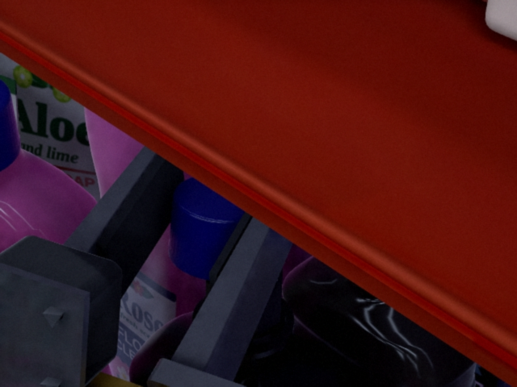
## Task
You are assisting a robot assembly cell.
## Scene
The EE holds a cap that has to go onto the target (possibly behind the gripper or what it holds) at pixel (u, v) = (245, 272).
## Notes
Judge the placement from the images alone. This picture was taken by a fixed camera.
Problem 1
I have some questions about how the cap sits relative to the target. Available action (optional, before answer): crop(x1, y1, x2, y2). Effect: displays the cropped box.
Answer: crop(150, 147, 390, 387)
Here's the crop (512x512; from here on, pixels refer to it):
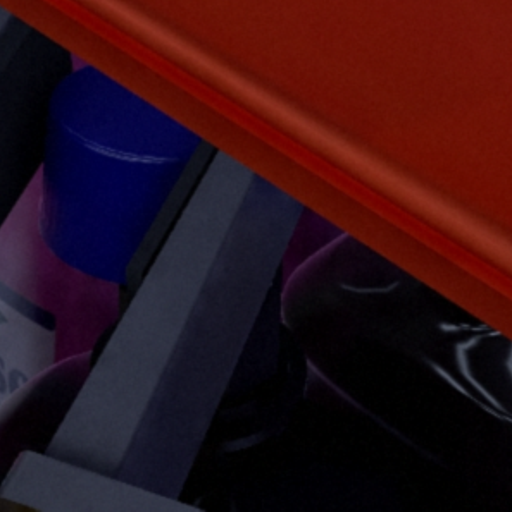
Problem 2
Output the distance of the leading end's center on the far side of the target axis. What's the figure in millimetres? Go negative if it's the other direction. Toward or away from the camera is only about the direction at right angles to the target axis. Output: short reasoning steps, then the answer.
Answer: Leading end at [145, 226], target at [202, 267]
Gap along the axis ≈ 4.2 mm
Pushed straight on, it lands at [144, 250]
Its miss has a component of 16.4 px away from the camera
Scale that way ≈ 4.87 px/mm
Offset = 16.4 / 4.87 = 3.4 mm
=> +3.4
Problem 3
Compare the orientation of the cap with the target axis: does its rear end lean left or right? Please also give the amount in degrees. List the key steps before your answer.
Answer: Leading end at [145, 226]
10 mm back along its center line: [149, 162]
If it were straight, that would be at [145, 167]
The difference has a component of 3.4 px right
At about 7.66 px/mm, that's 3.4 / 7.66 = 0.4 mm
Its rear end leans asin(0.4 / 10) = 2° that way, so its leading end points left
=> right, 2°
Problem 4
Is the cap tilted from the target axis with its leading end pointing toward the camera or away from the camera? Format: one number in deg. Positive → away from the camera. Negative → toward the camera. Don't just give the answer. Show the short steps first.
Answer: Leading end at [145, 226]
10 mm back along its center line: [149, 162]
If it were straight, that would be at [145, 167]
The difference has a component of 5.1 px away from the camera
At about 4.72 px/mm, that's 5.1 / 4.72 = 1.1 mm
Its rear end leans asin(1.1 / 10) = 6° that way, so its leading end points toward the camera
=> -6
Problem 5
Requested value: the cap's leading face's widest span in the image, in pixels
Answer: 214 px
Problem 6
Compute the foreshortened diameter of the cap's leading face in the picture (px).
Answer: 118 px
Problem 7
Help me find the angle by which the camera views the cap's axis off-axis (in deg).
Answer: 56°
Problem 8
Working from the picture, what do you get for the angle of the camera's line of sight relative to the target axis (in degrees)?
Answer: 49°
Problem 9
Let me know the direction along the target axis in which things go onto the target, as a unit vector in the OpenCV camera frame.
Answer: [-0.03, 0.80, 0.59]
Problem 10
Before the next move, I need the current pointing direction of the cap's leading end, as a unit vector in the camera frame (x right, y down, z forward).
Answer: [-0.08, 0.86, 0.50]
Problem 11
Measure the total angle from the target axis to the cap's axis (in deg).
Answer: 7°
